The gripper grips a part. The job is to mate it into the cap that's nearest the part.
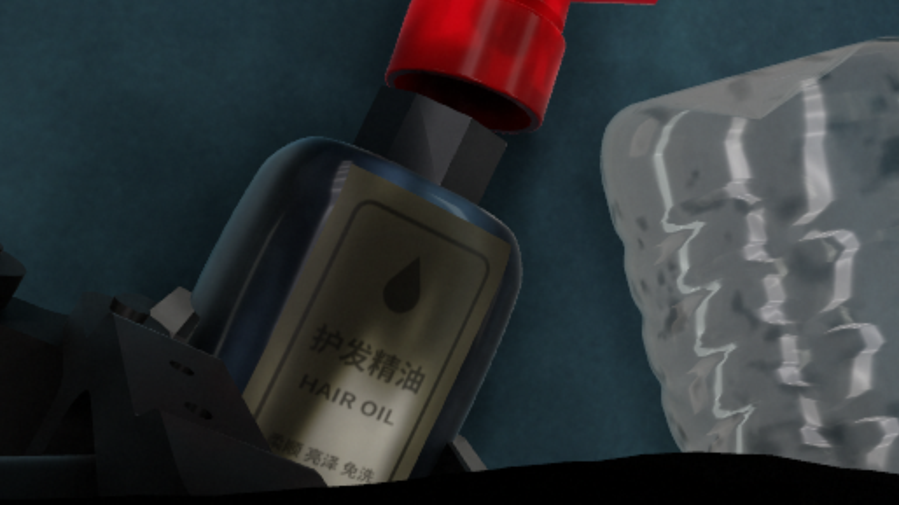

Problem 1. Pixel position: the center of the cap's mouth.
(461, 103)

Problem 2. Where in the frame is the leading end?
(443, 119)

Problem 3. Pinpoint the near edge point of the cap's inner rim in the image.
(469, 82)

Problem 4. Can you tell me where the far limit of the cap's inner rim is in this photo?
(455, 120)

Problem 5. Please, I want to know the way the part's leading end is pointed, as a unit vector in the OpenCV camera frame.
[0.44, -0.90, 0.05]

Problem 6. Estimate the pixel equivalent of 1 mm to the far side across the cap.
1.5

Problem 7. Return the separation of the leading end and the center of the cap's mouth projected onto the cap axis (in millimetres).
6

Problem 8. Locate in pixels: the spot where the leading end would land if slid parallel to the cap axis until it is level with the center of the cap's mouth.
(454, 86)

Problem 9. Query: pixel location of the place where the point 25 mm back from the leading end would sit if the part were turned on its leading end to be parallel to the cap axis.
(400, 249)

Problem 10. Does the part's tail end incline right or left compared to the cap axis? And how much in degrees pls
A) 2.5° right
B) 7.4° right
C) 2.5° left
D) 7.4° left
D

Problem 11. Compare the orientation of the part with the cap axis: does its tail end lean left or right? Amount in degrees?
7.4° left

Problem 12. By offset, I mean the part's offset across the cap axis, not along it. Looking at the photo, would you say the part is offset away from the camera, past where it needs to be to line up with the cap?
No

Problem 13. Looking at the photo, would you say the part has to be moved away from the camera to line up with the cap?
Yes

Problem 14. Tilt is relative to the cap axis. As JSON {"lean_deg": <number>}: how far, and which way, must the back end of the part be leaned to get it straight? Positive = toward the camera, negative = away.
{"lean_deg": 4.3}
